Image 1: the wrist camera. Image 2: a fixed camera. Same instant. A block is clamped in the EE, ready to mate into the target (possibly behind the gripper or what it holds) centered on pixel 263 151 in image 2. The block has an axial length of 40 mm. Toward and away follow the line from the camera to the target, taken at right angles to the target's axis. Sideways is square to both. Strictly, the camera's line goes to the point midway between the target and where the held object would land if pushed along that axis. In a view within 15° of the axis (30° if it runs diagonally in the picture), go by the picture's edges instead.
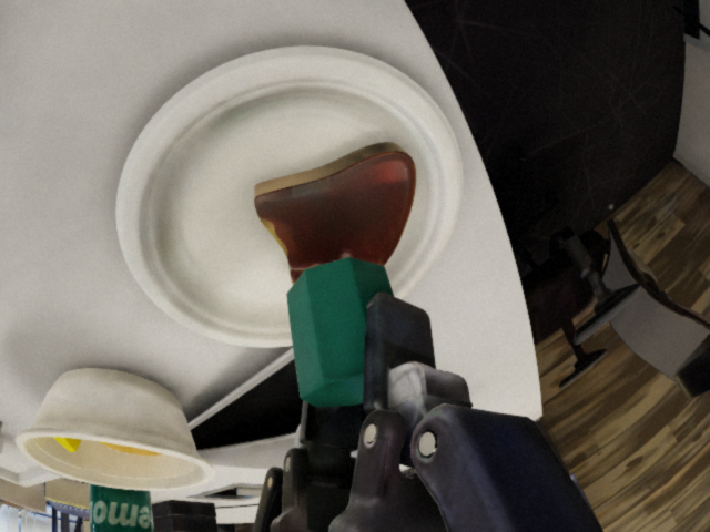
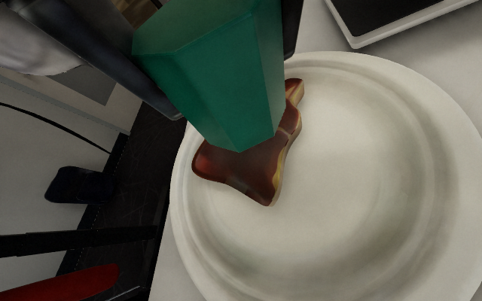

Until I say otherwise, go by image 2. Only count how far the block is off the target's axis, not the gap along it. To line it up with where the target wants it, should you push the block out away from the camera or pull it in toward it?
Pull in
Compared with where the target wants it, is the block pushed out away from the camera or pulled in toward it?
Pushed out
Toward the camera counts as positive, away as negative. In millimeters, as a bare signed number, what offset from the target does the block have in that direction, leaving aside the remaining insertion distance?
-10
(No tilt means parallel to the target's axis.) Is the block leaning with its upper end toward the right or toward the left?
Its upper end is leaning toward the right.
